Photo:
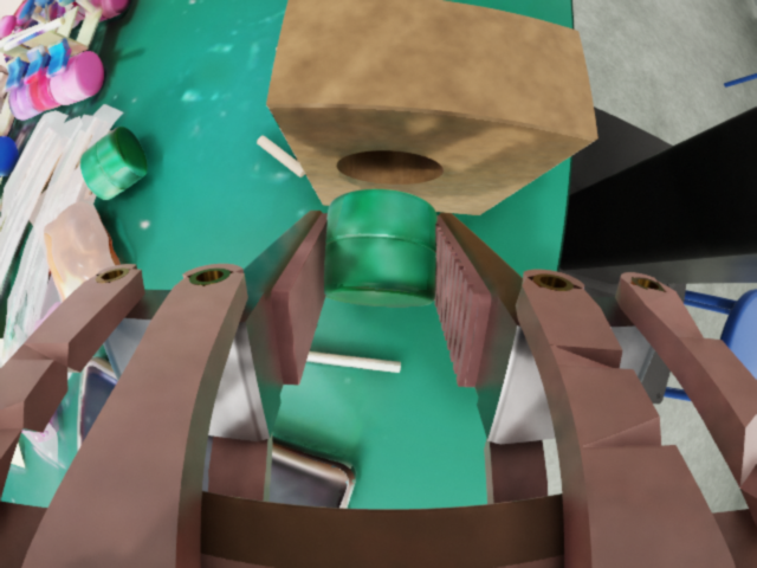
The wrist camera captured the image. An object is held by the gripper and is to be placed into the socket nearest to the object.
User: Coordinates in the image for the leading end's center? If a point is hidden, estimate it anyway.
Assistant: (382, 210)

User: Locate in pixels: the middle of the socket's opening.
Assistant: (389, 169)

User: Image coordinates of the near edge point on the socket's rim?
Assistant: (391, 150)

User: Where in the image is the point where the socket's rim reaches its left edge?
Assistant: (336, 167)

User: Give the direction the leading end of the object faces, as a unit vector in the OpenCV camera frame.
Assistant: [0.07, -0.98, 0.19]

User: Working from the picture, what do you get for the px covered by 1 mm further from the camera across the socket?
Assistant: 1.0

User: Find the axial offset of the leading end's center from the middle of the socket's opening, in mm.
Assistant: 14.5 mm

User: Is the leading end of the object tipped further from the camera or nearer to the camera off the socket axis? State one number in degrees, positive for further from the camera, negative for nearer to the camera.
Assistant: 10

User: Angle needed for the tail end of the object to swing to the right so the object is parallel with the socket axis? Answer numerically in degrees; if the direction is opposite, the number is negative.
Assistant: 1

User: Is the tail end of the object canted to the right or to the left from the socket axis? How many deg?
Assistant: Left, 1 degree

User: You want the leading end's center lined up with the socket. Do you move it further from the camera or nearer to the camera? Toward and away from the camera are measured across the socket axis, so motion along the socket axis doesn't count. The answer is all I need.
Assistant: Further
